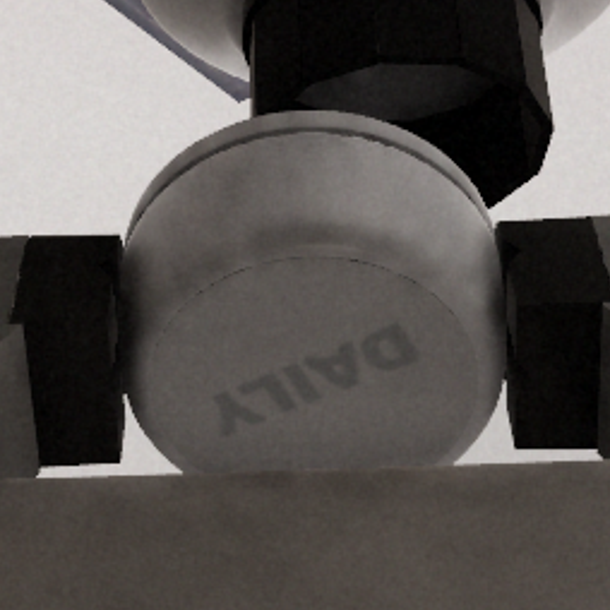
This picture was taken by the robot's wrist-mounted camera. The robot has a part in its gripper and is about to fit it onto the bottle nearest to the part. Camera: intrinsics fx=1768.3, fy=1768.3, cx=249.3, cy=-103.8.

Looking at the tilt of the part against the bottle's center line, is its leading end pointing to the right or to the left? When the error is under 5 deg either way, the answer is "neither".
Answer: neither
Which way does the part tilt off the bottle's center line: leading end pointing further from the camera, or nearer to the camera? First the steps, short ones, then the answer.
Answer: If it were straight, the part would be seen about 59° from end-on
It's seen about 40° from end-on
Its back end leans 59 - 40 = 19° nearer to the camera, so its leading end points further from the camera
So: Further
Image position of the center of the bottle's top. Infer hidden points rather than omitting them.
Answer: (401, 147)
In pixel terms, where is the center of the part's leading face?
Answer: (309, 260)
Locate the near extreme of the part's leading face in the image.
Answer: (297, 107)
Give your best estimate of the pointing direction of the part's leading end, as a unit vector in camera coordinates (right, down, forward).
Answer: [0.01, -0.47, 0.88]
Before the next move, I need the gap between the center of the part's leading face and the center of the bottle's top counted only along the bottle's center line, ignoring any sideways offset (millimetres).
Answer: 14.4 mm
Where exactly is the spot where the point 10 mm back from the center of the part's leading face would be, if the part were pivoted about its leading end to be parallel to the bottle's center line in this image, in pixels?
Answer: (313, 345)
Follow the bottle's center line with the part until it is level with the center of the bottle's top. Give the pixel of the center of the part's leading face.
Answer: (305, 149)
